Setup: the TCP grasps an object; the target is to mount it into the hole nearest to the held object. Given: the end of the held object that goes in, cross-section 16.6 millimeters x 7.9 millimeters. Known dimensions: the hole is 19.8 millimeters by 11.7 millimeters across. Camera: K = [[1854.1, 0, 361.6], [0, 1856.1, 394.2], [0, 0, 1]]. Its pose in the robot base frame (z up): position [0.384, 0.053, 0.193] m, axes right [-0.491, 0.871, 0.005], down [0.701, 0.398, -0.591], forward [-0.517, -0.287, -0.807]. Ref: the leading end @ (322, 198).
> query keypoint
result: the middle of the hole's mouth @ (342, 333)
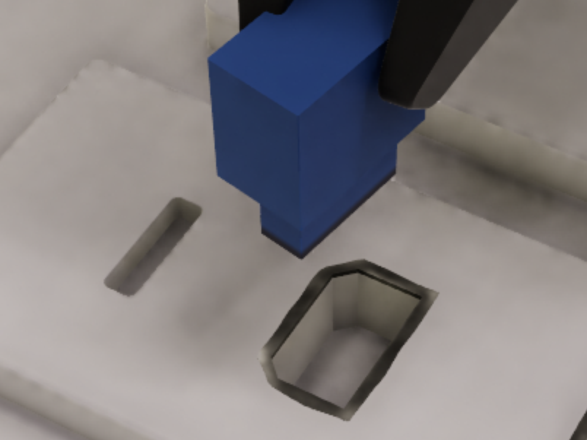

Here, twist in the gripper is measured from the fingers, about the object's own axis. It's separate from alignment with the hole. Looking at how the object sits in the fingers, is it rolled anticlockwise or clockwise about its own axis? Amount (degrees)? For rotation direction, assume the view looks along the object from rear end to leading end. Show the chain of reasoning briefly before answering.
Across its leading end, its midline runs from (296, 181) to (349, 216)
Square in the fingers, that would run from (291, 186) to (354, 210)
So it's rolled about 14° clockwise
=> clockwise, 14 deg

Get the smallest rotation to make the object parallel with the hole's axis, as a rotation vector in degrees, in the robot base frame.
[1, -1, 0]

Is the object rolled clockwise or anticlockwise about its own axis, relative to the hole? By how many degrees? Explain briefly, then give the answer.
Across its leading end, its midline runs from (296, 181) to (349, 216)
Matched to the hole, that would run from (292, 185) to (353, 211)
So it's rolled about 10° clockwise
=> clockwise, 10 deg

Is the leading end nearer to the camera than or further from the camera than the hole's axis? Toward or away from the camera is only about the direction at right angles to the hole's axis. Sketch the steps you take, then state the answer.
Leading end at (322, 198), hole at (342, 333)
Gap along the axis ≈ 23.2 mm
Pushed straight in, it lands at (325, 326)
Its miss has a component of 6.8 px further from the camera
Scale that way ≈ 6.42 px/mm
Offset = 6.8 / 6.42 = 1.1 mm
=> further

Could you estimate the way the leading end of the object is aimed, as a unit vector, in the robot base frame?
[-0.02, -0.02, -1.00]

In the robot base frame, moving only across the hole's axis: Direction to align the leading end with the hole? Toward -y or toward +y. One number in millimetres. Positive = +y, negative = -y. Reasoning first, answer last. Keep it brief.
Move to the right ≈ 2.1 mm, along [-0.51, 0.86, 0.00]
Move further from the camera ≈ -1.1 mm, along [-0.86, -0.51, 0.00]
y: 2.1 × 0.86 + -1.1 × -0.51 = 2.4 mm
=> 2.4

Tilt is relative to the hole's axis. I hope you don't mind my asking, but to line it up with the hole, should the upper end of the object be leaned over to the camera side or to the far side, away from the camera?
Far side

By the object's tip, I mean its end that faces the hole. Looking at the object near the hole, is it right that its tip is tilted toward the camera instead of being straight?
No

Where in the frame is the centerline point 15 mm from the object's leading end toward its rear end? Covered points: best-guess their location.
(321, 105)

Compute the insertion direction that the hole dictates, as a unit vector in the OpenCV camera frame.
[0.00, 0.59, 0.81]

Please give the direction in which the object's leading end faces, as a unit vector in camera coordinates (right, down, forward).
[-0.01, 0.57, 0.82]

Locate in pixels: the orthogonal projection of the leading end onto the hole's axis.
(342, 205)

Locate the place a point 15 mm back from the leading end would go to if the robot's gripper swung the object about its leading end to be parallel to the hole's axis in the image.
(321, 102)

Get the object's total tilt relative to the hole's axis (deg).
2 deg
